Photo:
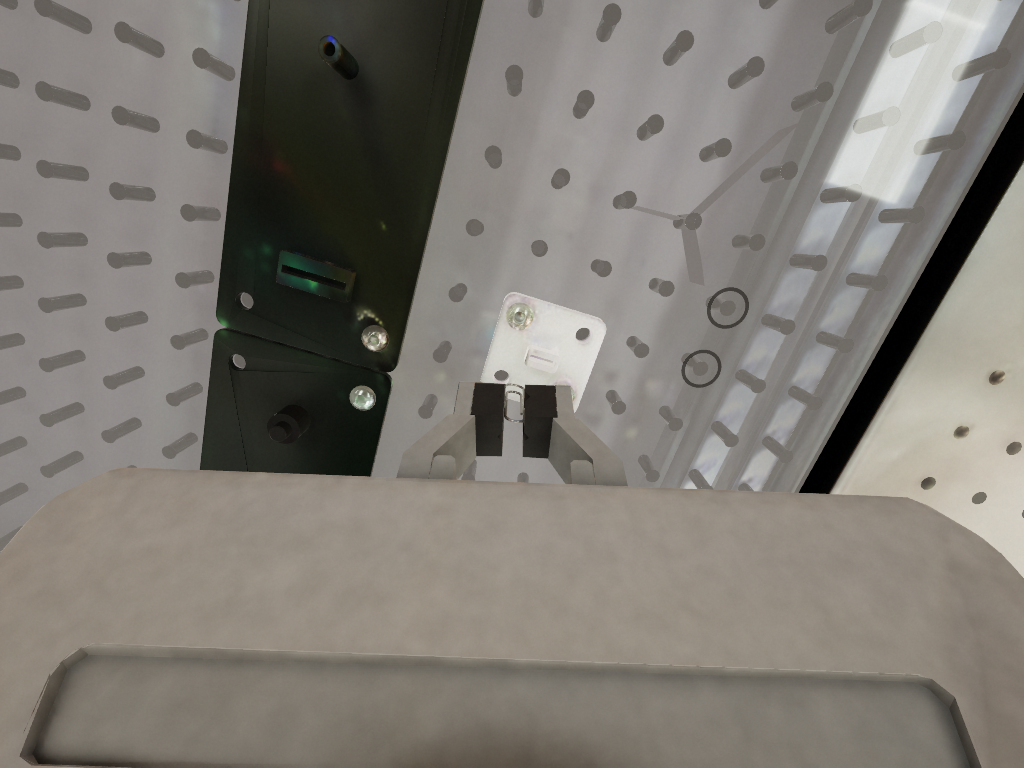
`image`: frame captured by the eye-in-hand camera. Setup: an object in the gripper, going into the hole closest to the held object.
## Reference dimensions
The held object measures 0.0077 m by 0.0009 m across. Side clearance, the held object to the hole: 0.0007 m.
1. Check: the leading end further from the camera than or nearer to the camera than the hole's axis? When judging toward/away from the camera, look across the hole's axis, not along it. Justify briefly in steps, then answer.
Leading end at (514, 384), hole at (542, 361)
Gap along the axis ≈ 4.9 mm
Pushed straight in, it lands at (514, 380)
Its miss has a component of 16.9 px further from the camera
Scale that way ≈ 2.58 px/mm
Offset = 16.9 / 2.58 = 6.6 mm
=> Further
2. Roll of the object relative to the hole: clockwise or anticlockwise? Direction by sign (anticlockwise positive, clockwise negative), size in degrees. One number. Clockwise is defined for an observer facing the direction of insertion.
7
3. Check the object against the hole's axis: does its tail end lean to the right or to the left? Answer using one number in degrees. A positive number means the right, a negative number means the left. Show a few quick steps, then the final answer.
Leading end at (514, 384)
30 mm back along its center line: (513, 415)
If it were straight, that would be at (513, 415)
The difference has a component of 0.3 px to the left
At about 3.29 px/mm, that's 0.3 / 3.29 = 0.1 mm
Its tail end leans asin(0.1 / 30) = 0° that way
=> 0
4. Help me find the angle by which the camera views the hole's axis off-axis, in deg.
16°
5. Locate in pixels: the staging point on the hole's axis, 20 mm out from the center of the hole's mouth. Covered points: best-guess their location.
(545, 377)
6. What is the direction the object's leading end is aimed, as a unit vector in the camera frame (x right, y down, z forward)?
[0.01, -0.31, 0.95]
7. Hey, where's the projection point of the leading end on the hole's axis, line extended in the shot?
(543, 364)
